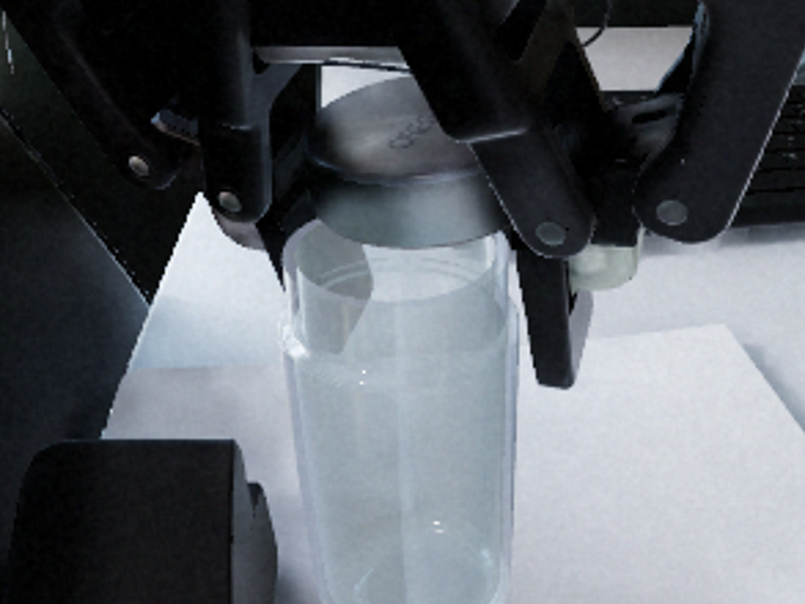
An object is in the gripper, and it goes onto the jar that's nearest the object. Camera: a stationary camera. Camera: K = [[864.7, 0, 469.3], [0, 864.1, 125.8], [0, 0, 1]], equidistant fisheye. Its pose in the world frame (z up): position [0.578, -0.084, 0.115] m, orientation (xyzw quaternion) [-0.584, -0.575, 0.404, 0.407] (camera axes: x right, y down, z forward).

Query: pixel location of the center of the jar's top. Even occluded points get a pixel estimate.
(395, 248)
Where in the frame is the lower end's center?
(432, 183)
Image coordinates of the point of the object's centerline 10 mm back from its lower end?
(426, 135)
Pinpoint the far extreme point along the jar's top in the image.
(395, 200)
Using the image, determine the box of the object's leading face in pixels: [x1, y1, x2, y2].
[313, 131, 553, 250]
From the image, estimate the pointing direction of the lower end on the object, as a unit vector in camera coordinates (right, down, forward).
[0.09, 0.90, 0.42]
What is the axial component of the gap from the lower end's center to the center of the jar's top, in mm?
4.5 mm
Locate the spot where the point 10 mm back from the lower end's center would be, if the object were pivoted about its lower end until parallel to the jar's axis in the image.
(431, 132)
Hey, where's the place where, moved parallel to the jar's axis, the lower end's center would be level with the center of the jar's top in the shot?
(432, 206)
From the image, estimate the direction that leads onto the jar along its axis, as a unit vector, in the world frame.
[0.00, 0.00, -1.00]
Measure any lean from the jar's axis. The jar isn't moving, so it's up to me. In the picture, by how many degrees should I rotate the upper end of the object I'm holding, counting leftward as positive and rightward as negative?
-6°
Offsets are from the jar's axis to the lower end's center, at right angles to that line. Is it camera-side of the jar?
No.
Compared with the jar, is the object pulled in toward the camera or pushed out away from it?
Pushed out
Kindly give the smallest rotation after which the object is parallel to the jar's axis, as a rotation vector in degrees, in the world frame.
[-5, -5, 0]
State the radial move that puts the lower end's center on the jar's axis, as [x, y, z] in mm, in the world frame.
[16.5, -5.9, 0.0]
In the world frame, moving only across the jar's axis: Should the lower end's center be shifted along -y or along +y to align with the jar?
-y
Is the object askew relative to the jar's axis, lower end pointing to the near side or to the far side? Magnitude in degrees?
far side, 5°
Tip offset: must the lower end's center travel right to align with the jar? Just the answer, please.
no
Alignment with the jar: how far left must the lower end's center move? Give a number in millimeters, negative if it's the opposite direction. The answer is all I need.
+6.9
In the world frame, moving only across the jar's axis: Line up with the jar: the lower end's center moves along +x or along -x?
+x
